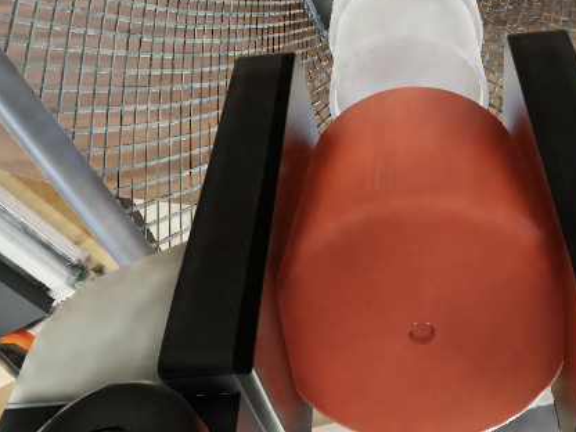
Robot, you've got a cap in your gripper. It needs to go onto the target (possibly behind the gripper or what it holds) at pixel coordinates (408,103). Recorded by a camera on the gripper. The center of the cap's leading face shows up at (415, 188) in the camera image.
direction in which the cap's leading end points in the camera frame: [0.01, -0.35, 0.94]
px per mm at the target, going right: 6.9
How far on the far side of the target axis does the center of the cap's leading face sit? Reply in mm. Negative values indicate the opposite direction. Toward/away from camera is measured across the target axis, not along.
1
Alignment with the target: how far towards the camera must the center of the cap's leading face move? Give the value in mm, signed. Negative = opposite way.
1
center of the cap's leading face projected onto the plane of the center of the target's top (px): (411, 107)
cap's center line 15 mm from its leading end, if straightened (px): (420, 286)
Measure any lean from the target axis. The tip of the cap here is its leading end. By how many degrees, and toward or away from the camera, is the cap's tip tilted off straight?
14 degrees, away from the camera.
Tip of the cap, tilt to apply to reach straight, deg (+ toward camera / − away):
14°
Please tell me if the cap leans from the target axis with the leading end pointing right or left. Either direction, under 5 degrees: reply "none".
none
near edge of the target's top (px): (404, 32)
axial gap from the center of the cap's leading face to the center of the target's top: 17 mm
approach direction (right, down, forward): [-0.01, -0.56, 0.83]
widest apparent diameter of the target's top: 160 px
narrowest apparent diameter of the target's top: 132 px
